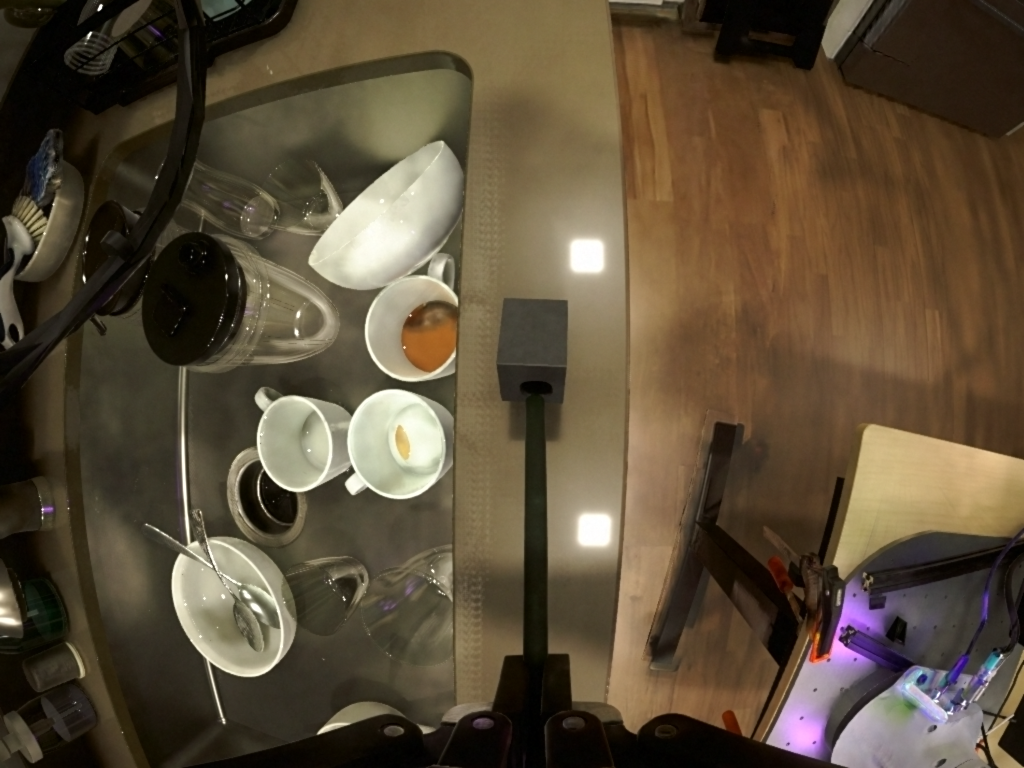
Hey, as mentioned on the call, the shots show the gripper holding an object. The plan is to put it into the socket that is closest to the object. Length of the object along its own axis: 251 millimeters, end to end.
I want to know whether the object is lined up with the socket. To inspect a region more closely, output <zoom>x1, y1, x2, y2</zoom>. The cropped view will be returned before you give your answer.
<zoom>480, 360, 610, 490</zoom>
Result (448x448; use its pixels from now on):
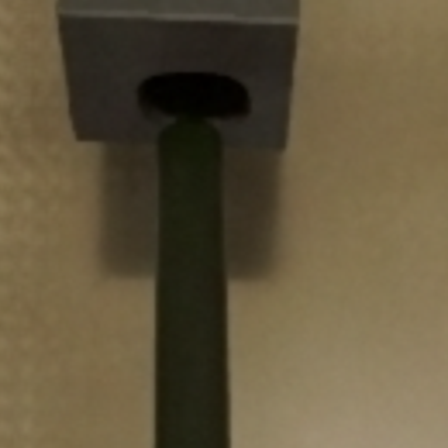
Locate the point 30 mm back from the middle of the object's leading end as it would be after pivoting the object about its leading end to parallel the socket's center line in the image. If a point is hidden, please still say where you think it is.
(174, 381)
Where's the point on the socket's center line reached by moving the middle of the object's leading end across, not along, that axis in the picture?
(192, 124)
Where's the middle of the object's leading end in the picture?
(189, 136)
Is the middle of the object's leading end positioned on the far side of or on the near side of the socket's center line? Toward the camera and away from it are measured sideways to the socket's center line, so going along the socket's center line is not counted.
far side
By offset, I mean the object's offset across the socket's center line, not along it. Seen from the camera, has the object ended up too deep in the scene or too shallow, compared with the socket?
Too deep
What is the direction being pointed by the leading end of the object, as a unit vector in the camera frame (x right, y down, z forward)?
[0.02, -0.73, 0.68]
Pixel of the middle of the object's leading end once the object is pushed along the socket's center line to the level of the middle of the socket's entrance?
(191, 115)
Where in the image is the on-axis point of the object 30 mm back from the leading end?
(191, 355)
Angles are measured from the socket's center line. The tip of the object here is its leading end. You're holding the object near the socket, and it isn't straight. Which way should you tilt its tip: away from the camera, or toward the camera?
toward
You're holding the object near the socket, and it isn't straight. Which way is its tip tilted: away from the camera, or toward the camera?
away
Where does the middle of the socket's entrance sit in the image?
(193, 102)
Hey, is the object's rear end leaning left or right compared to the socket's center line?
right
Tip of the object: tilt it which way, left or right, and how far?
3.1° to the right
